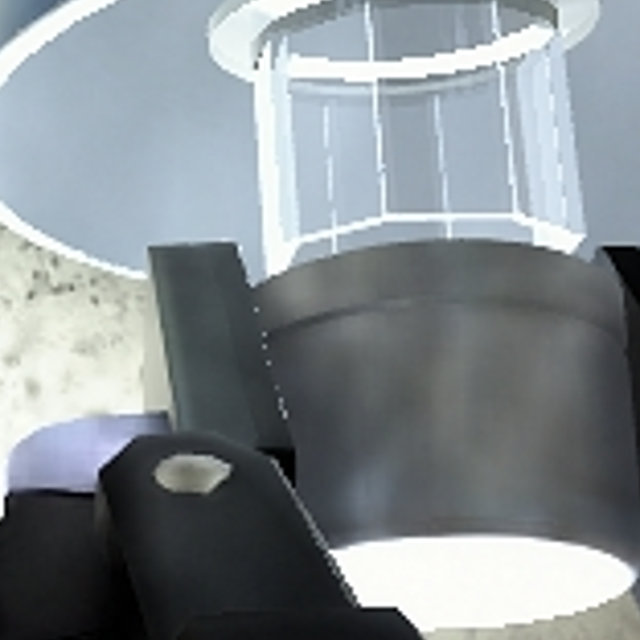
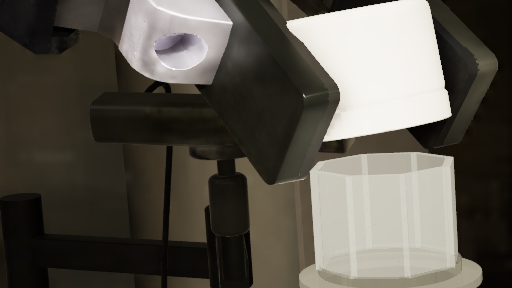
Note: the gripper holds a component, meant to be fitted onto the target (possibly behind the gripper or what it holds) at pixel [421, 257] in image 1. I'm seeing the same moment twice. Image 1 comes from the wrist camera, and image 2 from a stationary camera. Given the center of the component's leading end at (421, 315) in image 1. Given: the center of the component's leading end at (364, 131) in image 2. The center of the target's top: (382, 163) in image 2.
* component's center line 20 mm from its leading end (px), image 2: (345, 21)
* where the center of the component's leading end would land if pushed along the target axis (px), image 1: (415, 247)
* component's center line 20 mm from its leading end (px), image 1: (443, 564)
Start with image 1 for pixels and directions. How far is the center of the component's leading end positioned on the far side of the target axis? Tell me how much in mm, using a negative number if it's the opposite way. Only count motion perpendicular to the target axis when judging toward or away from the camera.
-3.4
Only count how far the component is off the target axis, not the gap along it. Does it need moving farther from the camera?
Yes.
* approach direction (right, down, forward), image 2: [0.07, 0.99, 0.15]
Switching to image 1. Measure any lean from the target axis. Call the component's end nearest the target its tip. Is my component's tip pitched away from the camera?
Yes.
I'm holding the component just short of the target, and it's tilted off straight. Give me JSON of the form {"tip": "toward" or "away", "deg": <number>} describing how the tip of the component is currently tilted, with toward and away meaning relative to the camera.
{"tip": "away", "deg": 9}
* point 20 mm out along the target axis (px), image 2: (376, 51)
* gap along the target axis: 5.6 mm
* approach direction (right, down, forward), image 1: [-0.03, -0.94, 0.35]
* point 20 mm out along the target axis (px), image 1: (442, 503)
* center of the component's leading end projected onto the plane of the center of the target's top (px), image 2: (365, 162)
